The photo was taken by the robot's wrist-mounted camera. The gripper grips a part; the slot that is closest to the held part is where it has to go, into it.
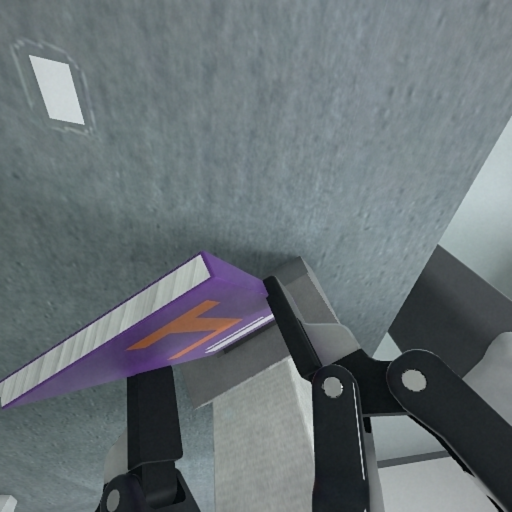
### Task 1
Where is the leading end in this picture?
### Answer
(251, 325)
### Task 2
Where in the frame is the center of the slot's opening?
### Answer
(254, 330)
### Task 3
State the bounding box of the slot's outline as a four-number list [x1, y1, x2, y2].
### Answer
[213, 301, 297, 358]
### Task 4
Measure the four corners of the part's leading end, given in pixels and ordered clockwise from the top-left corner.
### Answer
(208, 344), (291, 295), (297, 305), (212, 354)
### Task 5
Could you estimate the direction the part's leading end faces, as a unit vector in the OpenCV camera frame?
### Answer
[0.29, 0.23, 0.93]
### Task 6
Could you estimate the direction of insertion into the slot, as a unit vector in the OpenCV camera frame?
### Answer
[0.31, 0.30, 0.90]
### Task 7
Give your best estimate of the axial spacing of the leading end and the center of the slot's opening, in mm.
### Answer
15 mm
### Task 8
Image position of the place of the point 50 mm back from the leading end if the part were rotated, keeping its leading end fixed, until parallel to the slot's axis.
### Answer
(214, 319)
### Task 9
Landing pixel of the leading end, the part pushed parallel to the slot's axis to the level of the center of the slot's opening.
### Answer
(258, 327)
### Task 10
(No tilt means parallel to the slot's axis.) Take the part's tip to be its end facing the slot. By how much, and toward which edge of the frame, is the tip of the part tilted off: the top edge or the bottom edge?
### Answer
4° toward the top edge
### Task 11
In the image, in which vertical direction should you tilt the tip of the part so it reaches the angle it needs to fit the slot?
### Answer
Down
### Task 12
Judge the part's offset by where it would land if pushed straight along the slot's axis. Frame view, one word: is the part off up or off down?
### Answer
up
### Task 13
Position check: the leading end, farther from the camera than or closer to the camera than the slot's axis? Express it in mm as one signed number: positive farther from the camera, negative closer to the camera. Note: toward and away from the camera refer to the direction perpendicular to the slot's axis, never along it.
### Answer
-3
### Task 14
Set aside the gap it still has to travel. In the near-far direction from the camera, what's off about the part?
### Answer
It's too near the camera.
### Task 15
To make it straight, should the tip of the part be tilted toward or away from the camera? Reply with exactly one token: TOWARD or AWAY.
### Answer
TOWARD
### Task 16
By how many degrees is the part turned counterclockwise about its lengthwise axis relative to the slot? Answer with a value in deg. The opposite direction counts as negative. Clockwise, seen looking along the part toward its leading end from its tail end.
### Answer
-1
